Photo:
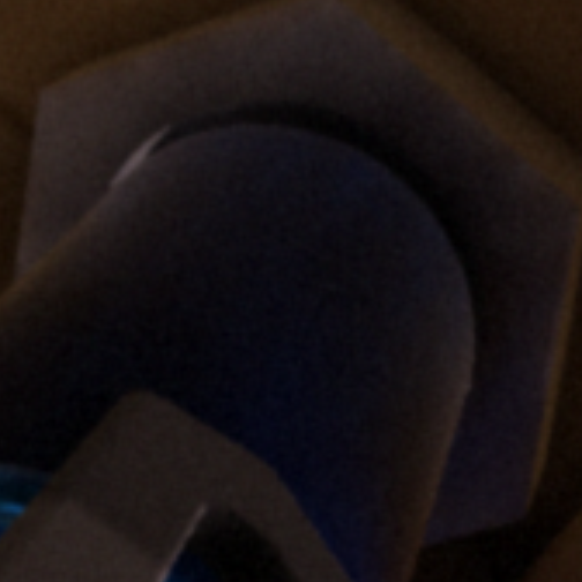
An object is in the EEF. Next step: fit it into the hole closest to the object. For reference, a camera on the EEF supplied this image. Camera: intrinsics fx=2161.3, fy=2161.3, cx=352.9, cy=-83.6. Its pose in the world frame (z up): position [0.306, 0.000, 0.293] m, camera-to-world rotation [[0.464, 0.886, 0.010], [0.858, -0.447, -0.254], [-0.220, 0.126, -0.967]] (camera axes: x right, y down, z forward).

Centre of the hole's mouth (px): (277, 303)
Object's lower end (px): (271, 319)
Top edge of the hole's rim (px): (276, 99)
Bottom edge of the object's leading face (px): (274, 510)
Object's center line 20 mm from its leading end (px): (236, 379)
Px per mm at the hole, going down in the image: 7.5
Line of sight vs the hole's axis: 23°
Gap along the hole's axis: 8 mm
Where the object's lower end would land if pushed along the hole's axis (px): (286, 301)
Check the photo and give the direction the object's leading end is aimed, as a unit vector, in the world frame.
[-0.06, -0.03, -1.00]
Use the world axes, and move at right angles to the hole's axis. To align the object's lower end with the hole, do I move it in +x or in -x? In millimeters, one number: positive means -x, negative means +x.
0
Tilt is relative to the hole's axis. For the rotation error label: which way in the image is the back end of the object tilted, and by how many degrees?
Right, 3°
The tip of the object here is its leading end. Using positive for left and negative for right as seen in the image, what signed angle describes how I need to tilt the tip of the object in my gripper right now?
-3°
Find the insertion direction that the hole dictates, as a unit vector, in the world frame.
[0.00, 0.00, -1.00]
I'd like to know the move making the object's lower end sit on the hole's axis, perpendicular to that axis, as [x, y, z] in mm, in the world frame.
[-0.3, -1.2, 0.0]
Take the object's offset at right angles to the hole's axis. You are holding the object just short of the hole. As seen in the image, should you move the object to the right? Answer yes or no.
No
